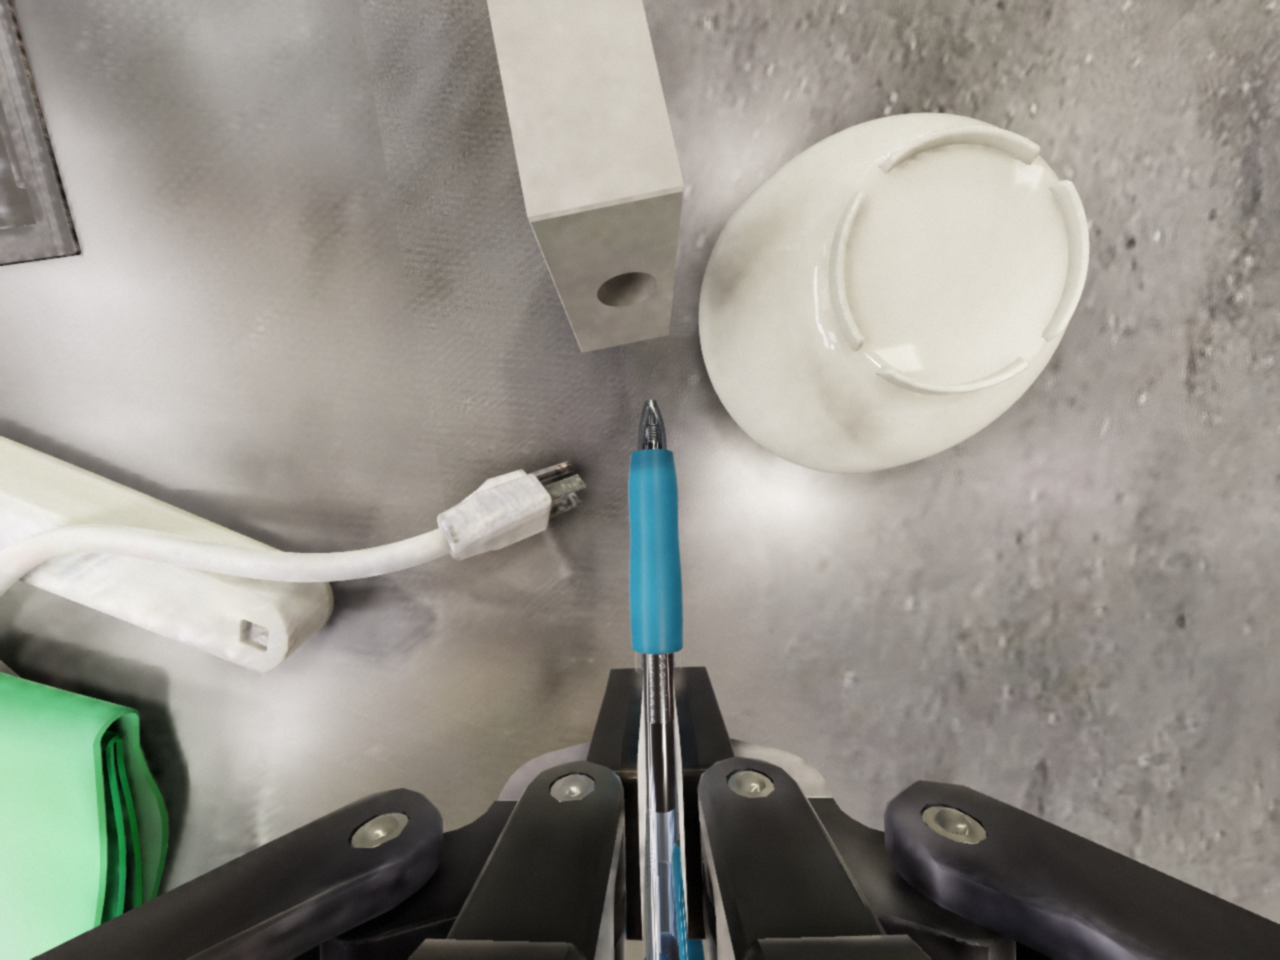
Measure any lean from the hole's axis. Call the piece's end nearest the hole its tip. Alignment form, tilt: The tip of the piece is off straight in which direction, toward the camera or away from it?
The tip is off straight by 4° away from the camera.

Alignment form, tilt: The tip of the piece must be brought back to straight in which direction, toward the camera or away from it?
The tip must be brought back 4° toward the camera.

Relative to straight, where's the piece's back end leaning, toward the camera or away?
It's leaning toward the camera.

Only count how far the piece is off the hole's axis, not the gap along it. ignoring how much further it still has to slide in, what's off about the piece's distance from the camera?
it's too close

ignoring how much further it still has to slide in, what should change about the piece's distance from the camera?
make it farther

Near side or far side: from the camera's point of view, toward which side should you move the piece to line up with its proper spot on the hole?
Far side

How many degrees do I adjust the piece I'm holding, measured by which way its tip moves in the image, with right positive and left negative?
-10°
